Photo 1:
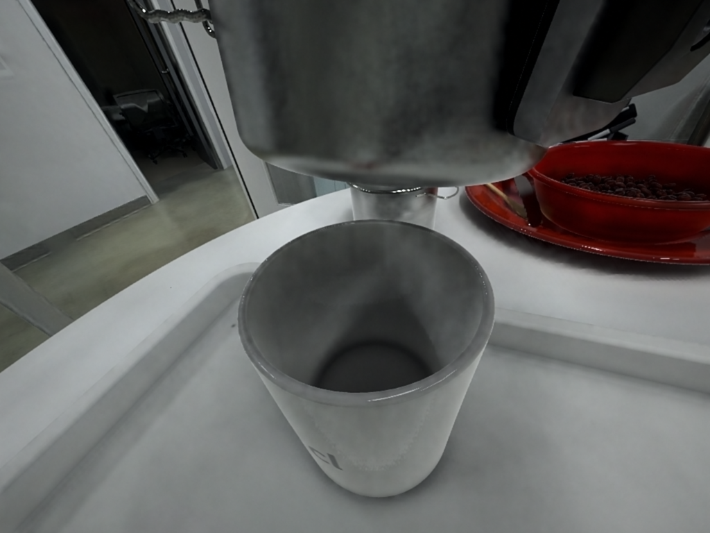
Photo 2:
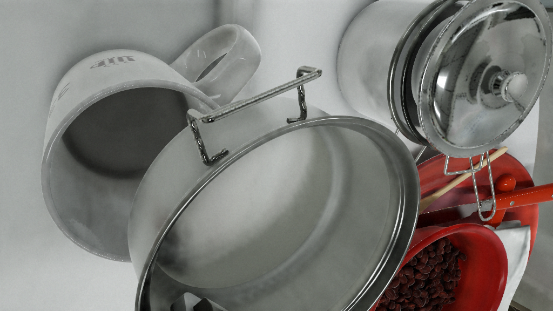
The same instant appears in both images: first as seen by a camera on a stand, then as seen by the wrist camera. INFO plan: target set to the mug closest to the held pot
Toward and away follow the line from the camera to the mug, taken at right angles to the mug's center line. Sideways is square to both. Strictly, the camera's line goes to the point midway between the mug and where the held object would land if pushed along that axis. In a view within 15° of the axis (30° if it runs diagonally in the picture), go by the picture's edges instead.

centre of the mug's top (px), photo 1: (360, 276)
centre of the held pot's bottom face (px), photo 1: (384, 149)
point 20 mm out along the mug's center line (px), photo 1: (353, 224)
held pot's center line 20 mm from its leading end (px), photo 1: (392, 74)
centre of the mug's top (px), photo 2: (151, 178)
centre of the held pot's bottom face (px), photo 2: (247, 204)
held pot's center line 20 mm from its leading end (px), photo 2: (272, 235)
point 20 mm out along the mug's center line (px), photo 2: (159, 199)
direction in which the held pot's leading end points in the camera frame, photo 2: [-0.50, -0.43, 0.76]
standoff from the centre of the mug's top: 31 mm
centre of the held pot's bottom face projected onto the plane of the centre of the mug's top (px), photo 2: (223, 173)
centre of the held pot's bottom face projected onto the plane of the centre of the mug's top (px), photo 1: (387, 229)
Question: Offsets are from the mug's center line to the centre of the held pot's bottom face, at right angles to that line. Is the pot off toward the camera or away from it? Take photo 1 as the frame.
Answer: away
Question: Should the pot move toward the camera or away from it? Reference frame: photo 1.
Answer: toward
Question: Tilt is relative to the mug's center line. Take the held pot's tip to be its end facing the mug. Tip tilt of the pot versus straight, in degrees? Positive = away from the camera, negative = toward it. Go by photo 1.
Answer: -4°
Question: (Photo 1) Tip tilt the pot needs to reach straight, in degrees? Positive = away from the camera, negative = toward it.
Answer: +4°
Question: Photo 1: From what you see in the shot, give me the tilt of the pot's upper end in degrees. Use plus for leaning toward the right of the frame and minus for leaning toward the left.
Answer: 8°
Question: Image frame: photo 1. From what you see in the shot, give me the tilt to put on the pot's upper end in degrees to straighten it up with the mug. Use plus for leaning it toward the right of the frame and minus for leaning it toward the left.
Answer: -8°
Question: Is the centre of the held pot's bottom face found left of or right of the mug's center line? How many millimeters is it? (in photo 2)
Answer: 27 mm right
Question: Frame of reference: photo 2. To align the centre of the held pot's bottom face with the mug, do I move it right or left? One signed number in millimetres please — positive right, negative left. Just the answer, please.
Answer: -27
